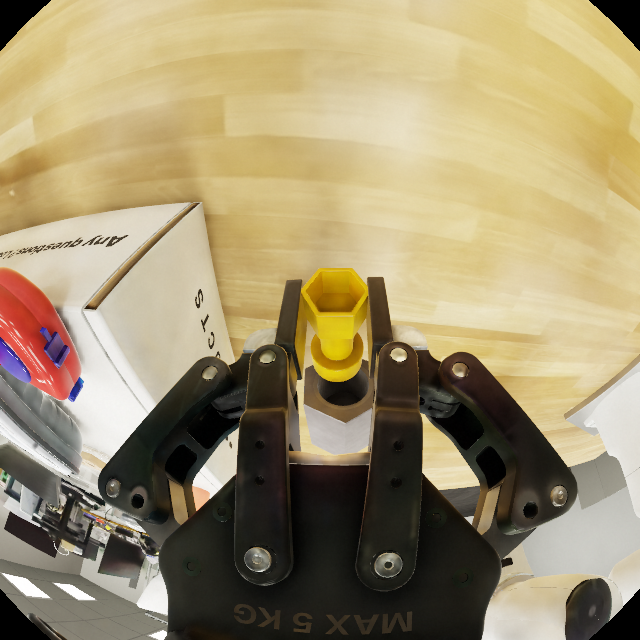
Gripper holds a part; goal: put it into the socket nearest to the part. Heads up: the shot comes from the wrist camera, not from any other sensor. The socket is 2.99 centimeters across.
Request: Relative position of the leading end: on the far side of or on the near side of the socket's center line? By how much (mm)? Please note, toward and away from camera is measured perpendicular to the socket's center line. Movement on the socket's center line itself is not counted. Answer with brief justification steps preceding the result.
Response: Leading end at [337, 359], socket at [343, 383]
Gap along the axis ≈ 7.3 mm
Pushed straight in, it lands at [337, 367]
Its miss has a component of 16.7 px to the far side
Scale that way ≈ 1.34 px/mm
Offset = 16.7 / 1.34 = 12.5 mm
So: far side, 12.5 mm
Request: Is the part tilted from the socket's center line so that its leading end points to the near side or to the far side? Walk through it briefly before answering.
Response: If it were straight, the part would be seen about 40° from end-on
It's seen about 25° from end-on
Its rear end leans 40 - 25 = 15° to the near side, so its leading end points to the far side
So: far side
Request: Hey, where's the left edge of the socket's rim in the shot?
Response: [317, 384]
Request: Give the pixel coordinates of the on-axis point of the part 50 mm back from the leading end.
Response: [336, 311]
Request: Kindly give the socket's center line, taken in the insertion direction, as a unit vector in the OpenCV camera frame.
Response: [0.06, 0.74, 0.66]
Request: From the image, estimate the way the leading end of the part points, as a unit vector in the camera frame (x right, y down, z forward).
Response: [0.06, 0.54, 0.84]
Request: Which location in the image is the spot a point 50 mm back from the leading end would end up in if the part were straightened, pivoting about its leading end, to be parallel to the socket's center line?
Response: [335, 290]
